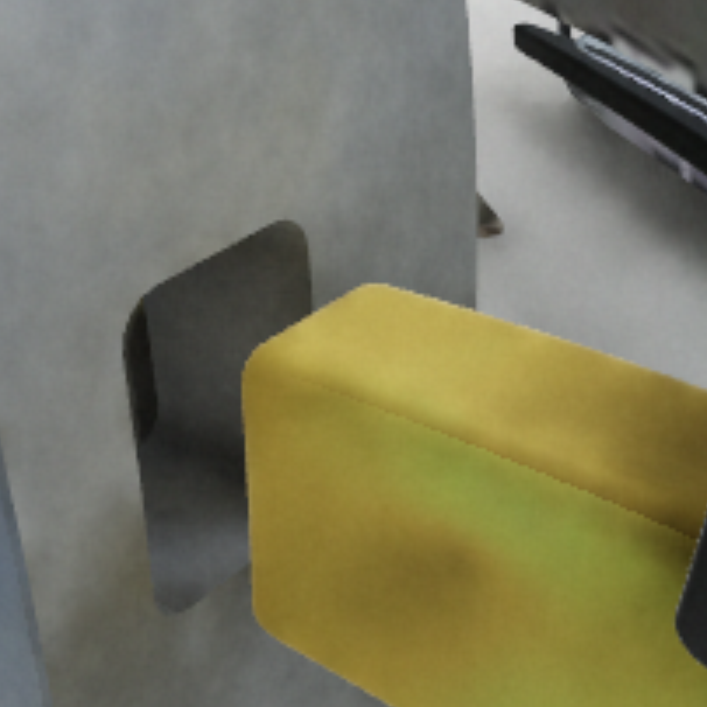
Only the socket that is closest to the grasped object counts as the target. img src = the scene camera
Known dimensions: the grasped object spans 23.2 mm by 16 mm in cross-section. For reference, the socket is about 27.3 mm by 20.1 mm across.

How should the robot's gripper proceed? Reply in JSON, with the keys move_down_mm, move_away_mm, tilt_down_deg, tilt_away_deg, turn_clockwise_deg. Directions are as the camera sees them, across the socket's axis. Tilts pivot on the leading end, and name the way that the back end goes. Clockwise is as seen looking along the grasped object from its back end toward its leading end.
{"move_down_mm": 0.0, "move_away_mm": -0.2, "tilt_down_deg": 1, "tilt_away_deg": 1, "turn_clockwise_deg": -1}
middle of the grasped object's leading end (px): [303, 451]
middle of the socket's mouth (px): [235, 422]
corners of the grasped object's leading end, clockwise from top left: [223, 351], [360, 267], [362, 530], [239, 628]
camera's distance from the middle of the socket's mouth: 8.3 cm
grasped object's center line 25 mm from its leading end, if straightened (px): [618, 599]
